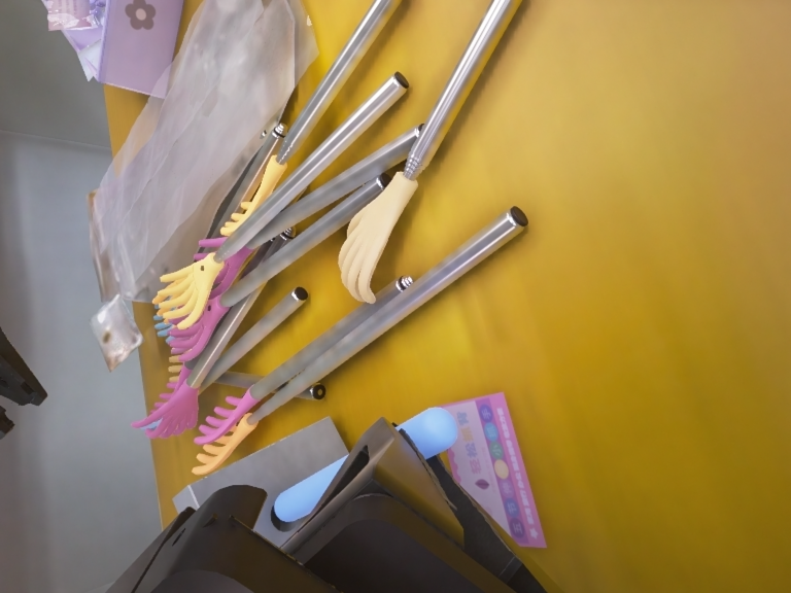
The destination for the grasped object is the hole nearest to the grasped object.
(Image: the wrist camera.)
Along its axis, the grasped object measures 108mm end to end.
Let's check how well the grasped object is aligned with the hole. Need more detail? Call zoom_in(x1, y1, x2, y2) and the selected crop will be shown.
zoom_in(250, 450, 360, 560)
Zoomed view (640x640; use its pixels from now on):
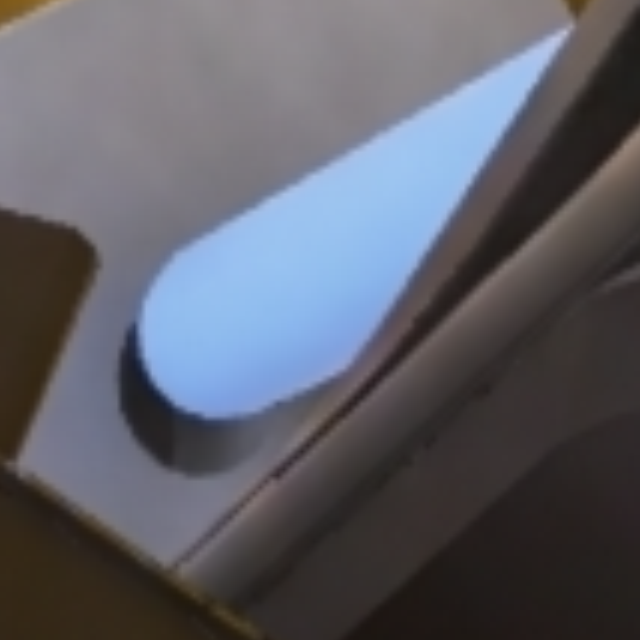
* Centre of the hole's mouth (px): (200, 379)
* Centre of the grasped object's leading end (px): (207, 335)
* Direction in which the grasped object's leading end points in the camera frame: [-0.59, 0.51, 0.63]
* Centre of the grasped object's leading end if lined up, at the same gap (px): (215, 371)
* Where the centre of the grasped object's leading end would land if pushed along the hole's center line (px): (192, 343)
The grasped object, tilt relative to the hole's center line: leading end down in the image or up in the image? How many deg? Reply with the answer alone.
Up, 1°
